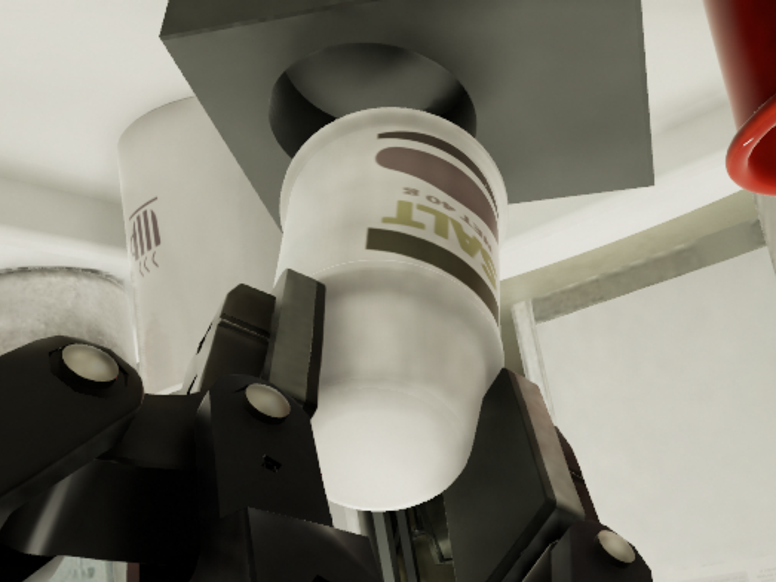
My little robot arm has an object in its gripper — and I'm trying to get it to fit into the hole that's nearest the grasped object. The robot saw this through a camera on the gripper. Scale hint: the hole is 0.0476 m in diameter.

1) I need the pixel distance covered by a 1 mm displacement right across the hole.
4.4

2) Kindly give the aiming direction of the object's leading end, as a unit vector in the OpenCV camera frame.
[0.02, -0.63, 0.77]

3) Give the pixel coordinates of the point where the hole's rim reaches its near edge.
[378, 43]

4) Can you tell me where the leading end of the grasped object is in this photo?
[394, 212]

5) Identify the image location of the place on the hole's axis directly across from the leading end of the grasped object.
[361, 240]

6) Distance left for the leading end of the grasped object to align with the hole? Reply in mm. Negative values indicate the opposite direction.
+6.3

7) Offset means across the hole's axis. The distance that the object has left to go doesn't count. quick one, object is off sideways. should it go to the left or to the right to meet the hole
to the left

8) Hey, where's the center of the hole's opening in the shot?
[372, 124]

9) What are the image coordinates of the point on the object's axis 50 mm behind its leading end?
[380, 372]

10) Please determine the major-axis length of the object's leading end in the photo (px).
227 px

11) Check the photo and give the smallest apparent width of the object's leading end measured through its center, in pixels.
197 px

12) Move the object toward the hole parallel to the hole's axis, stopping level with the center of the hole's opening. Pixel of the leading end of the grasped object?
[403, 93]

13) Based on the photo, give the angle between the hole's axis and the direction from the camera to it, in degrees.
46.7°

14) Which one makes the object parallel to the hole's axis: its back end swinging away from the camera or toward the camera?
Away

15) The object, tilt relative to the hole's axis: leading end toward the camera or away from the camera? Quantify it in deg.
Away, 20.9°

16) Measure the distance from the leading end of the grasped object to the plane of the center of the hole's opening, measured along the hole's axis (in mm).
33.0 mm

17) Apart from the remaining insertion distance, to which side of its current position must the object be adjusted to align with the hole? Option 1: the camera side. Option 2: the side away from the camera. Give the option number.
2
